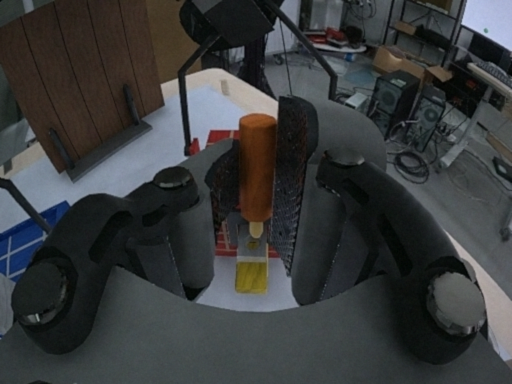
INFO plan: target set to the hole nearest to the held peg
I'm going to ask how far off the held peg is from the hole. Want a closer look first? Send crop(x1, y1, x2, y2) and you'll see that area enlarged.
crop(210, 180, 320, 290)
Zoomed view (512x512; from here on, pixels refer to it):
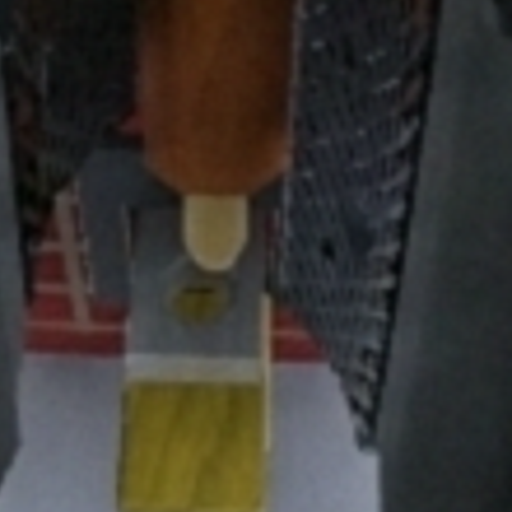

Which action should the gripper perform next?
Swing the held peg's tail end 11° to the near side, pivoting on its bottom. Move the held peg 1.9 mm left and 5.9 mm to the far side. Then slide it straight in.
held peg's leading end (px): x=214, y=260
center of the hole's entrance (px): x=197, y=290
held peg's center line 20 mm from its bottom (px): x=217, y=116
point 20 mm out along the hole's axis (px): x=197, y=198
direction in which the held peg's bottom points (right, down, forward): [-0.01, 0.78, 0.62]
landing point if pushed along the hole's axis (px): x=212, y=334
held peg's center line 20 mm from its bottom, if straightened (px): x=217, y=148
